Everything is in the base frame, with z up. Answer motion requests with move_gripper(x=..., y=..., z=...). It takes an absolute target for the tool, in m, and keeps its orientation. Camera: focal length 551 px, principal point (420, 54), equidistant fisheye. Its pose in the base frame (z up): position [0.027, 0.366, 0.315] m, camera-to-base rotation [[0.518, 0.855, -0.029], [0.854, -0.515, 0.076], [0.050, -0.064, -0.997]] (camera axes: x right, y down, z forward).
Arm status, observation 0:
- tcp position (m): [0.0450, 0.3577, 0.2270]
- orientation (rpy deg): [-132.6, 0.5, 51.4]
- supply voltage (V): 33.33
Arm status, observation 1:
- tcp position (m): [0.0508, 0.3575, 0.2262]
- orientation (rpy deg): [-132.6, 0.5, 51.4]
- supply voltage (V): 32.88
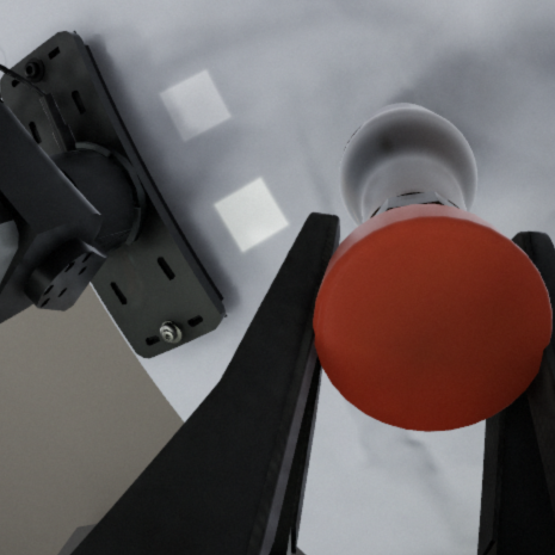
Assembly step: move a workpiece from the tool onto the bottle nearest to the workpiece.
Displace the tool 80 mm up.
move_gripper(x=0.0508, y=0.3575, z=0.3062)

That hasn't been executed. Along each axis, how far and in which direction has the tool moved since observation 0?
[0.0058, -0.0002, -0.0008]

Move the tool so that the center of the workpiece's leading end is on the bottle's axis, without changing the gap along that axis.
move_gripper(x=0.0534, y=0.3569, z=0.2262)
